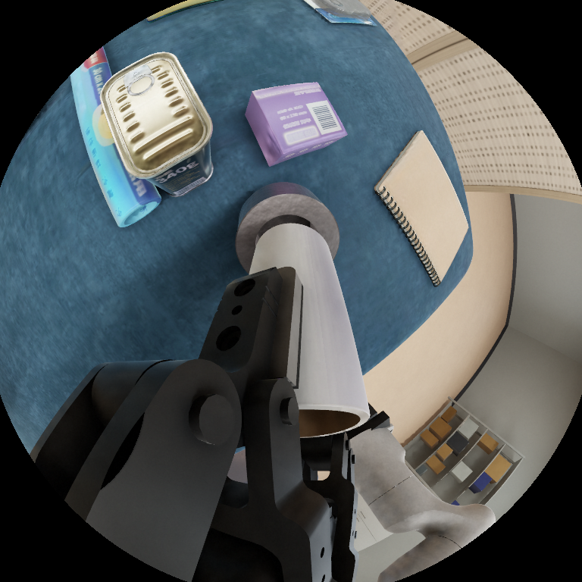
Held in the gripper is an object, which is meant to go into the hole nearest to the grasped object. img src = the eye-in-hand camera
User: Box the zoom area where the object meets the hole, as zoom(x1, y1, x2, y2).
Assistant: zoom(90, 110, 400, 420)
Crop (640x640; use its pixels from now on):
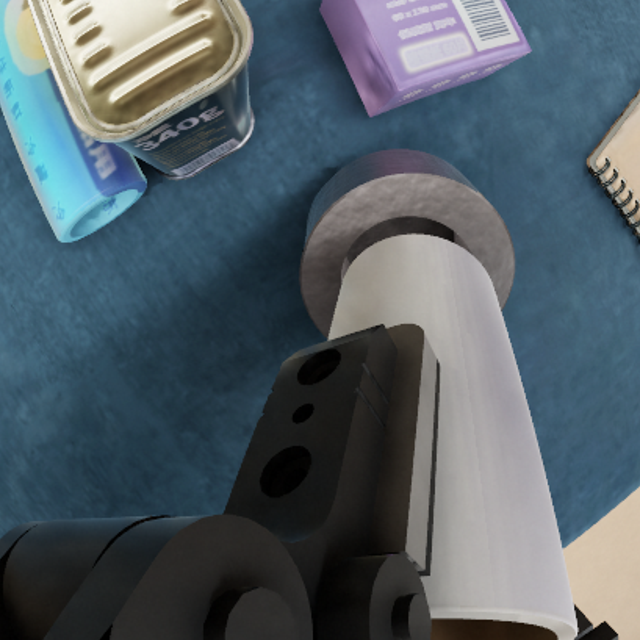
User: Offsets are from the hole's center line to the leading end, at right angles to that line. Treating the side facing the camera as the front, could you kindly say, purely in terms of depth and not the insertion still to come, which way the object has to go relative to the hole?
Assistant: Toward the back
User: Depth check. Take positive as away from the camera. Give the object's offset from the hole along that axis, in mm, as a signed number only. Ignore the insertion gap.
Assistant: -7
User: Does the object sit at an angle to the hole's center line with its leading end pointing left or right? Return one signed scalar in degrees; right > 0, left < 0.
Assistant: +7
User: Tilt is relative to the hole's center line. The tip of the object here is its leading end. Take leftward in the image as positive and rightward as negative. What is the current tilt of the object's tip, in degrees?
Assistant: -7°
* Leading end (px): (418, 306)
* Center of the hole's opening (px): (410, 280)
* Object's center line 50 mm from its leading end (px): (422, 436)
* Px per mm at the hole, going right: 2.8
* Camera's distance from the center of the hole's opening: 16.0 cm
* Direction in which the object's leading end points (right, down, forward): [-0.01, -0.66, 0.75]
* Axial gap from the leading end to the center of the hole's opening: 0.030 m
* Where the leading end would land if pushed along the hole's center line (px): (406, 263)
